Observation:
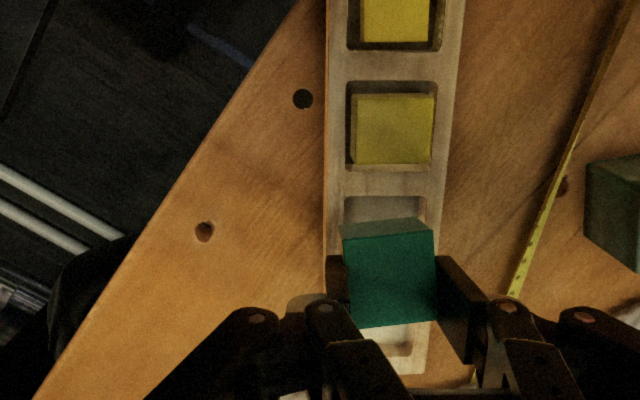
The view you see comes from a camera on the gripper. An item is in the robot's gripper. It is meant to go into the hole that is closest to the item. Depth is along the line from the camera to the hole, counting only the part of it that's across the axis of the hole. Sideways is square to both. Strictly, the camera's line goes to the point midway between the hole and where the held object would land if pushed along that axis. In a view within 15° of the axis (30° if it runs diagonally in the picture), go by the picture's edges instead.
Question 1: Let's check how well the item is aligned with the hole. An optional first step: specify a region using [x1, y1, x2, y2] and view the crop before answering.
[250, 170, 430, 350]
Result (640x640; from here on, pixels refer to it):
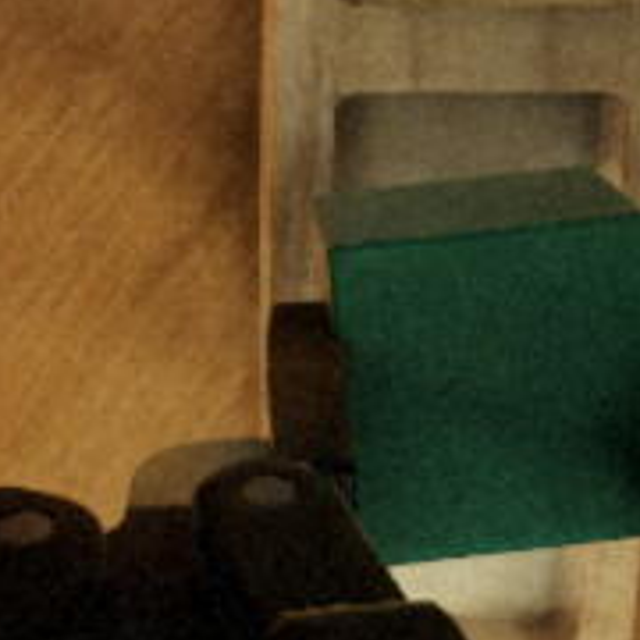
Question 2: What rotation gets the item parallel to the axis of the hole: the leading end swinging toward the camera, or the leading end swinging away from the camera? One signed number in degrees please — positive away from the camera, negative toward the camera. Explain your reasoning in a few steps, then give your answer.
Leading end at [461, 322]
20 mm back along its center line: [496, 383]
If it were straight, that would be at [494, 417]
The difference has a component of 29.3 px toward the camera
At about 8.5 px/mm, that's 29.3 / 8.5 = 3.4 mm
Its back end leans asin(3.4 / 20) = 10° that way, so its leading end points away from the camera
Final answer: -10
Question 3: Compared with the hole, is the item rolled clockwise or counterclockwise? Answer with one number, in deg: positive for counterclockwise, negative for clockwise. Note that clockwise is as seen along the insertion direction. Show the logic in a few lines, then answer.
Across its leading end, its midline runs from [321, 339] to [601, 306]
Matched to the hole, that would run from [321, 324] to [601, 321]
So it's rolled about 6° counterclockwise
Final answer: +6
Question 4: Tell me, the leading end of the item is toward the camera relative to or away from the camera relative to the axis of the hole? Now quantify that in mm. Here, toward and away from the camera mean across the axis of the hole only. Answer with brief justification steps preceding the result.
Leading end at [461, 322], hole at [474, 233]
Gap along the axis ≈ 28.3 mm
Pushed straight in, it lands at [425, 218]
Its miss has a component of 30.4 px toward the camera
Scale that way ≈ 6.88 px/mm
Offset = 30.4 / 6.88 = 4.4 mm
Final answer: Toward, 4.4 mm
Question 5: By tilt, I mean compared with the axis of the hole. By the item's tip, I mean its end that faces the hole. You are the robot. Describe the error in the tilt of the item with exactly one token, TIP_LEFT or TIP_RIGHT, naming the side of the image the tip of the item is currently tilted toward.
TIP_LEFT
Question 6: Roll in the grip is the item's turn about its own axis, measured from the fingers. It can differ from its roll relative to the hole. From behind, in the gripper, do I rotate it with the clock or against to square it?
with
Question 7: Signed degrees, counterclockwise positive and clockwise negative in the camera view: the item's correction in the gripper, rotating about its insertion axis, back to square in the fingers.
-7°
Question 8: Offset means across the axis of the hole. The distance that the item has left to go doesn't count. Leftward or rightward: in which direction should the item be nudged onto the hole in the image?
Rightward
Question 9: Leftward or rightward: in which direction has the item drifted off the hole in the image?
Leftward
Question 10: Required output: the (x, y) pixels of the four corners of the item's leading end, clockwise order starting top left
[307, 193], [591, 161], [610, 447], [336, 479]
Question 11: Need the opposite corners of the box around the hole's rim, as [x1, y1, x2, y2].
[325, 91, 632, 367]
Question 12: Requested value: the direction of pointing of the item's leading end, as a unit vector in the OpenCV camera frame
[-0.04, -0.17, 0.98]
